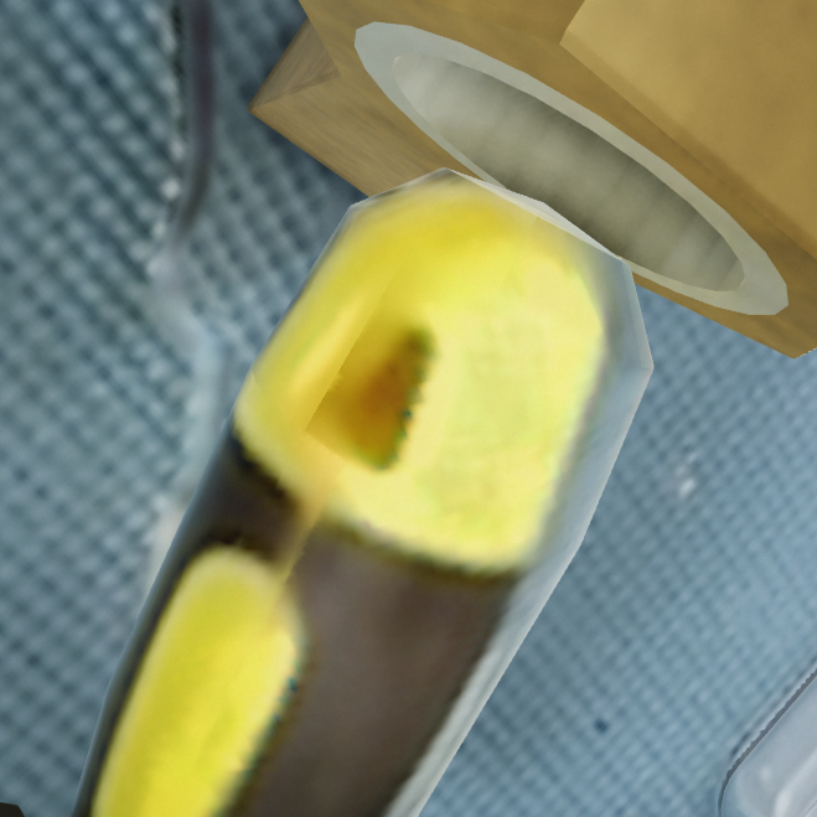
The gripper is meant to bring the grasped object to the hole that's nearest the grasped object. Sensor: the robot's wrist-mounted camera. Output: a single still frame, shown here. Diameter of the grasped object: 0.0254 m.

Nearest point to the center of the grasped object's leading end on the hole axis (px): (546, 205)
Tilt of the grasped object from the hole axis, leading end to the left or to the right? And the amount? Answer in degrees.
Left, 6°
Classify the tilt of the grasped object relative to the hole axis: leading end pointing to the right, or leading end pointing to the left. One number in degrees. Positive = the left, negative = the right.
6
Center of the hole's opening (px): (562, 179)
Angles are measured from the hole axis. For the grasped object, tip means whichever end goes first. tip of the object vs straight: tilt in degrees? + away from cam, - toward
-11°
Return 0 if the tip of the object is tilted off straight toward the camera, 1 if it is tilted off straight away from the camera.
0
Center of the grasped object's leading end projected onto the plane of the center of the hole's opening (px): (560, 176)
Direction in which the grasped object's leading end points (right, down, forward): [0.45, -0.88, -0.15]
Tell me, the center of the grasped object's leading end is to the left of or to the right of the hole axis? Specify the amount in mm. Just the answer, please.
0 mm
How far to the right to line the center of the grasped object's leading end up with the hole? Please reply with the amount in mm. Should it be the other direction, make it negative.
0
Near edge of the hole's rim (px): (594, 131)
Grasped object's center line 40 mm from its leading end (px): (278, 714)
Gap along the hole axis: 2 mm
